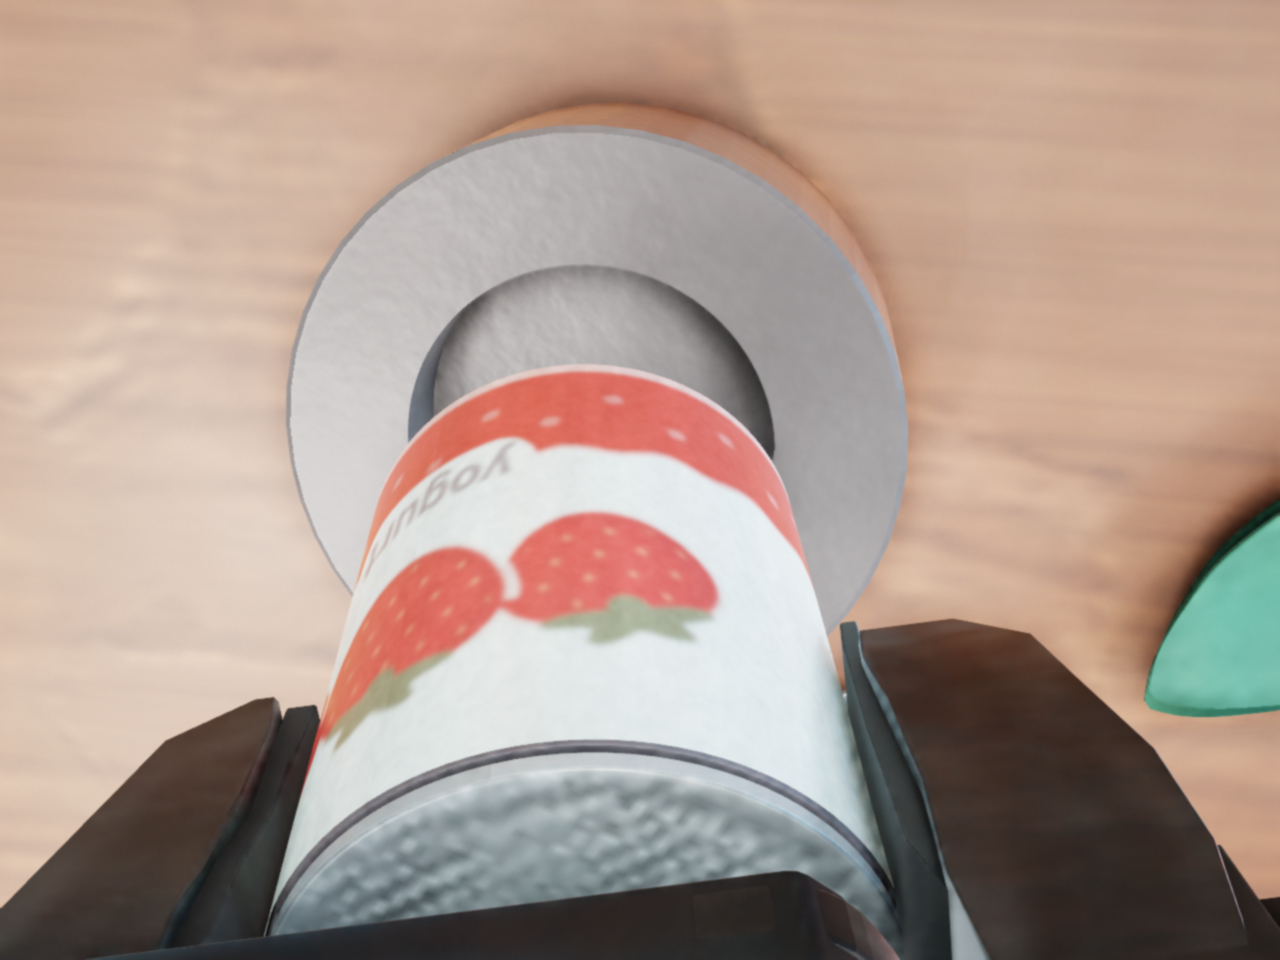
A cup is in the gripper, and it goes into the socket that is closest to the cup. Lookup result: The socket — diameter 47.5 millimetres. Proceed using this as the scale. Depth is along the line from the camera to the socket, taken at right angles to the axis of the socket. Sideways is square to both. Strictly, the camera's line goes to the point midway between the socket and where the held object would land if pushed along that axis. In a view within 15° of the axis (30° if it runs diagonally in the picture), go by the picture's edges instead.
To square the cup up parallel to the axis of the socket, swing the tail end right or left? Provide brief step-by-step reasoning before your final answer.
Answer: Leading end at (584, 552)
30 mm back along its center line: (586, 733)
If it were straight, that would be at (529, 686)
The difference has a component of 71.1 px right
At about 11.52 px/mm, that's 71.1 / 11.52 = 6.2 mm
Its tail end leans asin(6.2 / 30) = 12° that way, so its leading end points left
Answer: Left

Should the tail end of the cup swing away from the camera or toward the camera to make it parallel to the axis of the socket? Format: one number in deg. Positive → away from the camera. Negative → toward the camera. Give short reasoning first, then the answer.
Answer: Leading end at (584, 552)
30 mm back along its center line: (586, 733)
If it were straight, that would be at (529, 686)
The difference has a component of 24.1 px away from the camera
At about 10.05 px/mm, that's 24.1 / 10.05 = 2.4 mm
Its tail end leans asin(2.4 / 30) = 5° that way, so its leading end points toward the camera
Answer: -5

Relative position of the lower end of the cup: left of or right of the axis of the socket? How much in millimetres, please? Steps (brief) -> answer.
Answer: Leading end at (584, 552), socket at (588, 448)
Gap along the axis ≈ 32.8 mm
Pushed straight in, it lands at (624, 453)
Its miss has a component of 34.9 px right
Scale that way ≈ 7.8 px/mm
Offset = 34.9 / 7.8 = 4.5 mm
Answer: Right, 4.5 mm

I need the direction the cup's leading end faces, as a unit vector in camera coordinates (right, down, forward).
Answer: [-0.04, -0.48, 0.88]

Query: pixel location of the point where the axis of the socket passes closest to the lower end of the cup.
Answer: (541, 546)

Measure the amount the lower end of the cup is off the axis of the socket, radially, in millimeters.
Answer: 4.7 mm
